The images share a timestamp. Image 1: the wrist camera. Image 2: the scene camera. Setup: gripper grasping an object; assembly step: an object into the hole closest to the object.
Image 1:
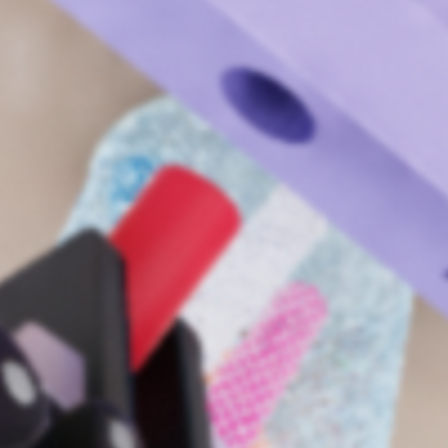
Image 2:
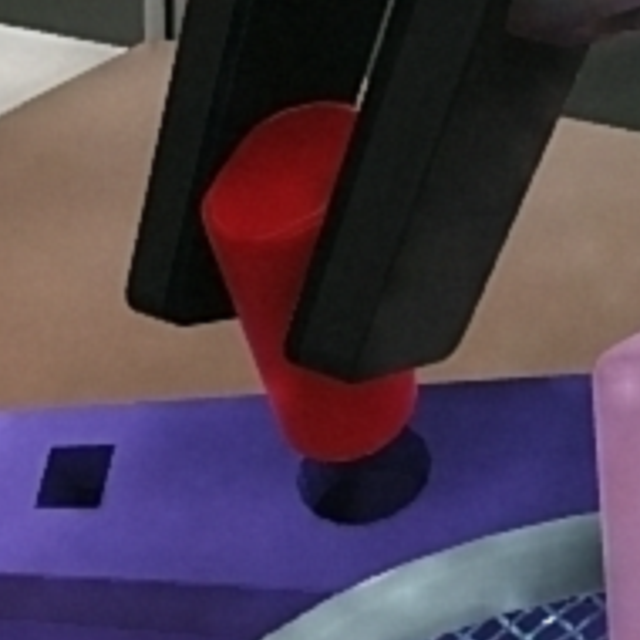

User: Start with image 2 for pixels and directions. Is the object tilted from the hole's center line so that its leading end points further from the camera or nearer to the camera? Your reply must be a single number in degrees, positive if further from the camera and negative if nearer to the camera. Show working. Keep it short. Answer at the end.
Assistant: If it were straight, the object would be seen about 35° from end-on
It's seen about 33° from end-on
Its rear end leans 35 - 33 = 2° nearer to the camera, so its leading end points further from the camera
So: +2

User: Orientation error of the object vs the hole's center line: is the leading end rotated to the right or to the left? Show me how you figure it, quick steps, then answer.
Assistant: Leading end at (347, 412)
30 mm back along its center line: (304, 244)
If it were straight, that would be at (315, 228)
The difference has a component of 12.9 px to the left
At about 12.03 px/mm, that's 12.9 / 12.03 = 1.1 mm
Its rear end leans asin(1.1 / 30) = 2° that way, so its leading end points to the right
So: right

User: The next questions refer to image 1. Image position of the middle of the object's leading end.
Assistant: (203, 193)

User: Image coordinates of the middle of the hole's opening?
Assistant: (267, 106)

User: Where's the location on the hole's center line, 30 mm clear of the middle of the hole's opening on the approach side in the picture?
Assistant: (157, 263)

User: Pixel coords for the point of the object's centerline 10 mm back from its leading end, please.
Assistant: (164, 245)

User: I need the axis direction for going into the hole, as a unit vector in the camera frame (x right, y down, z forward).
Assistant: [0.56, -0.79, 0.24]

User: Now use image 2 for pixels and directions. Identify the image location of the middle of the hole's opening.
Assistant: (361, 471)

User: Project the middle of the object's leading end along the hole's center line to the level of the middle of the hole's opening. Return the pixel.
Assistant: (359, 482)

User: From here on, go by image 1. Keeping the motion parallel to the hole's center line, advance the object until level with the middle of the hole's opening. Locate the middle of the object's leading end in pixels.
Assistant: (262, 109)

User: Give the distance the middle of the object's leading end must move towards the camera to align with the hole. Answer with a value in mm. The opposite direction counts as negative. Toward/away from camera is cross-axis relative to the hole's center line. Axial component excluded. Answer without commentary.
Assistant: +1.6

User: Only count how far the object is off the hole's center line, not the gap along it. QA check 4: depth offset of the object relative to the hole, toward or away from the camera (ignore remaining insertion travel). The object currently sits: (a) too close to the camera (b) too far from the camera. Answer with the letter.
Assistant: b
